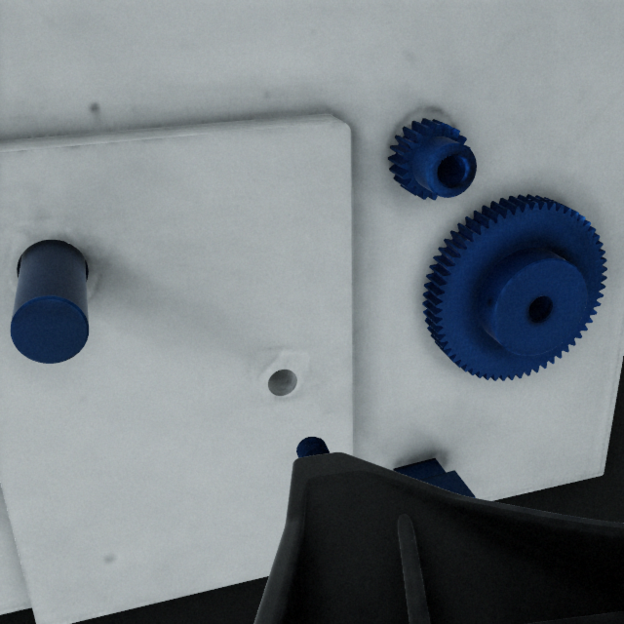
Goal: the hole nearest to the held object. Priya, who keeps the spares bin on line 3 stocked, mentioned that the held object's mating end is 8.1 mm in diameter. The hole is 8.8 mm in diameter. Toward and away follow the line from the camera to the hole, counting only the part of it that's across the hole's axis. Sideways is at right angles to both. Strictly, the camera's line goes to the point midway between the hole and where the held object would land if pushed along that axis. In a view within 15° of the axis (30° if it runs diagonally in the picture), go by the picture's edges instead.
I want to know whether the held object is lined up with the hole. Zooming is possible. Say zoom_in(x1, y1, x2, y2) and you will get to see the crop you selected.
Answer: zoom_in(230, 350, 370, 490)
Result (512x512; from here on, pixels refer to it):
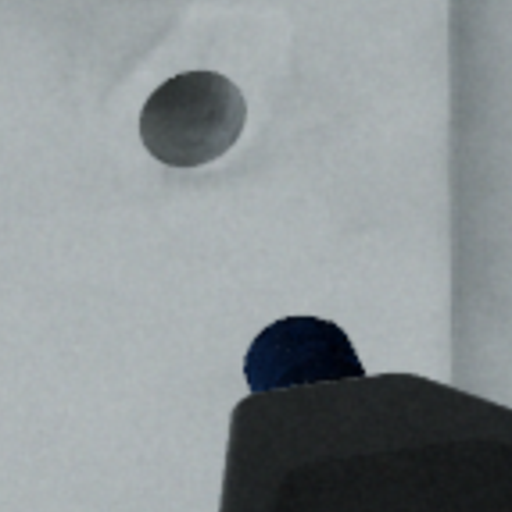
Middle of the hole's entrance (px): (193, 120)
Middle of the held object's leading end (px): (299, 361)
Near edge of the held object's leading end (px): (276, 317)
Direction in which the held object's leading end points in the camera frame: [-0.20, -0.29, 0.94]
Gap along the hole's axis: 31.2 mm
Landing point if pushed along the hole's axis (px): (191, 152)
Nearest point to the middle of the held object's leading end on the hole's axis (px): (302, 326)
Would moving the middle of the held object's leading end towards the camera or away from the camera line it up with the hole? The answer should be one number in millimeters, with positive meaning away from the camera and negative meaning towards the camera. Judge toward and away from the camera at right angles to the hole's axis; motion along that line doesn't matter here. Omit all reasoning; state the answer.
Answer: -2.7
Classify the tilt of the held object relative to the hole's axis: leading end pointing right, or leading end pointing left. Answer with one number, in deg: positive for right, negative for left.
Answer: 2
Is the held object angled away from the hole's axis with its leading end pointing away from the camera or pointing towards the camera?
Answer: Away
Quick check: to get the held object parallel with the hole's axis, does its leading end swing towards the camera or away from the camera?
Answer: Towards
